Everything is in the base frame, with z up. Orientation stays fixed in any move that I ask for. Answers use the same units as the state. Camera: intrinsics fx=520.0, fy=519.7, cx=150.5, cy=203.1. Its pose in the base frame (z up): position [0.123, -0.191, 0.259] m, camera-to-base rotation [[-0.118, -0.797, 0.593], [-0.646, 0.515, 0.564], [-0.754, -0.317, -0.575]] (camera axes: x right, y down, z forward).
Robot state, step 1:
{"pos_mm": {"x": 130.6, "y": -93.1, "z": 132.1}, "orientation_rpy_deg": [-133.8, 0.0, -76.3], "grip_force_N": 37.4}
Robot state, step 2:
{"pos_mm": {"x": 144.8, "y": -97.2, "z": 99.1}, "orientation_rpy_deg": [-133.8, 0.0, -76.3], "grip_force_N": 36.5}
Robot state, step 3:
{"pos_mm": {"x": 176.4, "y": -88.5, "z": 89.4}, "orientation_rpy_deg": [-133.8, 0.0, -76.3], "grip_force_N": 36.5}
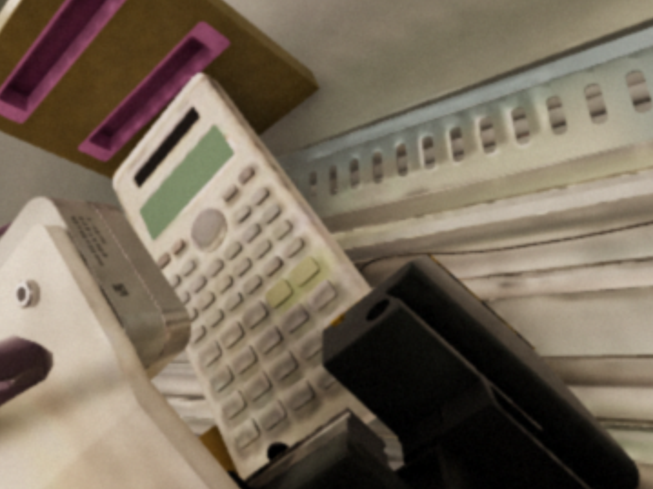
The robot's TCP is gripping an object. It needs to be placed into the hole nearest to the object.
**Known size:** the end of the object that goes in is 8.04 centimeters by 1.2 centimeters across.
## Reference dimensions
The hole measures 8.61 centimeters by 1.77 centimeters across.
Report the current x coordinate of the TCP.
176.4 mm

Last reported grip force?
36.5 N
